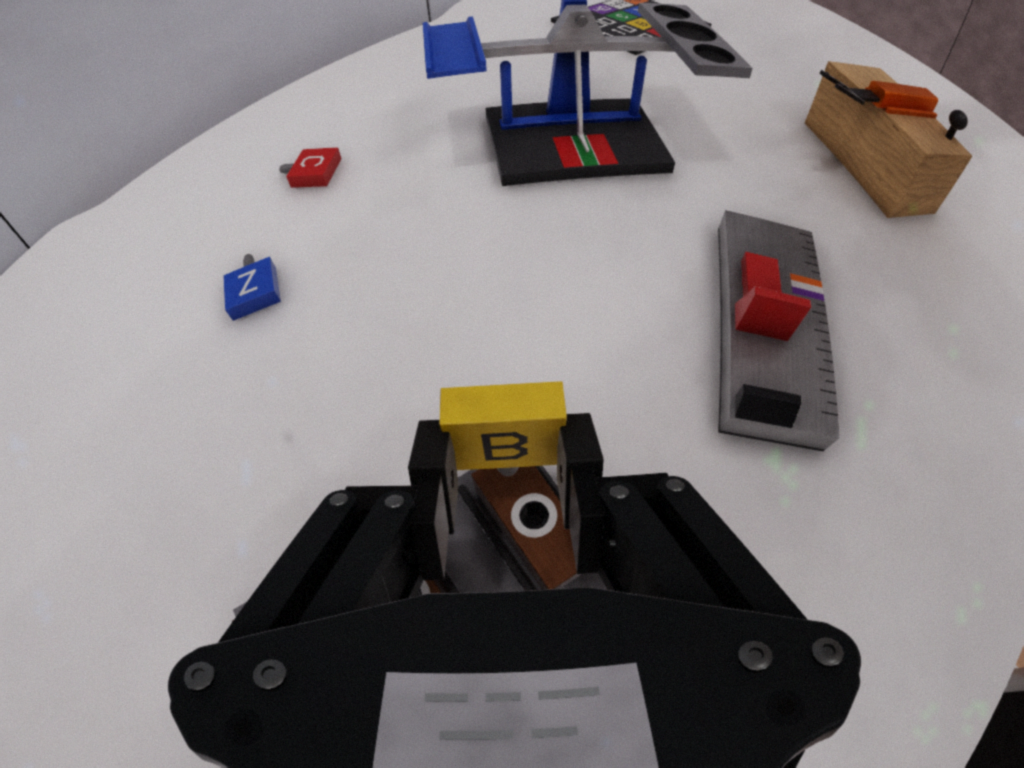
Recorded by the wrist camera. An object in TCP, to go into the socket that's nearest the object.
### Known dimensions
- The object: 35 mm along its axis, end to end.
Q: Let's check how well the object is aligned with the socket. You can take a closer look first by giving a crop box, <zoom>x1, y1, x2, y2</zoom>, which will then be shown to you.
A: <zoom>430, 390, 610, 570</zoom>
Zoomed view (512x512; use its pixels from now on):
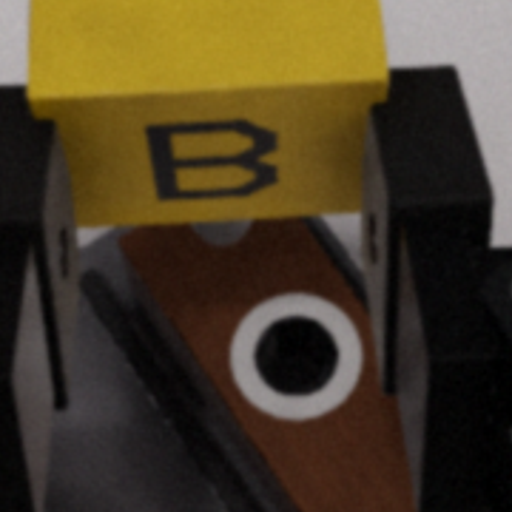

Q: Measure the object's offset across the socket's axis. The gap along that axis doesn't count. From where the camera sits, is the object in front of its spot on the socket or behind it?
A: behind

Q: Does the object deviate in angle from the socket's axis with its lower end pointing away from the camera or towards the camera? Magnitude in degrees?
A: Towards, 4°

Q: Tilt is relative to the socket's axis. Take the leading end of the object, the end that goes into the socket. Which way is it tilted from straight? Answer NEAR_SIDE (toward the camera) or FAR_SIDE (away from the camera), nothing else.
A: NEAR_SIDE

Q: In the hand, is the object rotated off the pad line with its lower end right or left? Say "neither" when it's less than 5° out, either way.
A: neither

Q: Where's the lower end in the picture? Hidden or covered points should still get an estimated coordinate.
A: (221, 224)

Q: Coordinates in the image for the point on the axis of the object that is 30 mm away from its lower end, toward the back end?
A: (208, 67)

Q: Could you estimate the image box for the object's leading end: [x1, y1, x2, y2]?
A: [194, 199, 249, 250]

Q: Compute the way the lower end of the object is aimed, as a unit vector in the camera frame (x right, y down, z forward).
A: [0.03, 0.54, 0.84]

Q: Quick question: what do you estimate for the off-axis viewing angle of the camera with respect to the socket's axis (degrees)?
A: 14°

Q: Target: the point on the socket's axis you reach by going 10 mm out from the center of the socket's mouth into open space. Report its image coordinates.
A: (298, 331)

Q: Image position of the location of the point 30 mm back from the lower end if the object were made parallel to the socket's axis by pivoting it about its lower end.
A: (210, 90)

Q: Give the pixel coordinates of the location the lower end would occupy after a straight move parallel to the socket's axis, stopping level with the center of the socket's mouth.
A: (228, 299)
